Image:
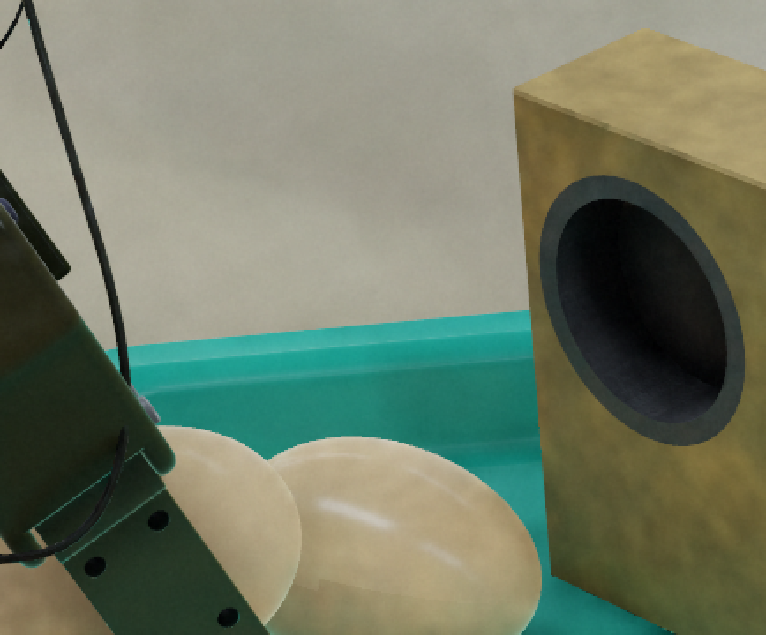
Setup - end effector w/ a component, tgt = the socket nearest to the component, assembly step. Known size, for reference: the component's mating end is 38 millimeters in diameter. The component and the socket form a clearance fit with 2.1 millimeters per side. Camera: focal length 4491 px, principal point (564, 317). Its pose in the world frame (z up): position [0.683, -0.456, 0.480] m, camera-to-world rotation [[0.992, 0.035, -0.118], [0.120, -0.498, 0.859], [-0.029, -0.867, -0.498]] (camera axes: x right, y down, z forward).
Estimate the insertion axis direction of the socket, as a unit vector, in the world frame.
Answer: [0.63, 0.78, 0.00]

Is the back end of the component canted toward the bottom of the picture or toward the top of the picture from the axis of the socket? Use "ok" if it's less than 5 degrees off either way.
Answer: Up

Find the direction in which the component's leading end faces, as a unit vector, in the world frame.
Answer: [0.86, 0.51, 0.08]

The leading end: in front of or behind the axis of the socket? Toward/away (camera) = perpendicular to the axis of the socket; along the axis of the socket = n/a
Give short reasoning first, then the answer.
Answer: Leading end at (293, 507), socket at (640, 311)
Gap along the axis ≈ 76.6 mm
Pushed straight in, it lands at (620, 338)
Its miss has a component of 29.6 px away from the viewer
Scale that way ≈ 3.43 px/mm
Offset = 29.6 / 3.43 = 8.6 mm
=> Behind

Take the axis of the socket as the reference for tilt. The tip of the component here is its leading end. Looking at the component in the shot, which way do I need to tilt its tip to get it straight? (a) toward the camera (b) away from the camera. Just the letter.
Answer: b

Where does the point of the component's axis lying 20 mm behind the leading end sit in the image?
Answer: (181, 544)

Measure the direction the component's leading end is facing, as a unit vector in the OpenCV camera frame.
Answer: [0.91, -0.29, 0.30]

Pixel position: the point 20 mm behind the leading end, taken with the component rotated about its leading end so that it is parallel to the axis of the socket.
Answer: (201, 555)
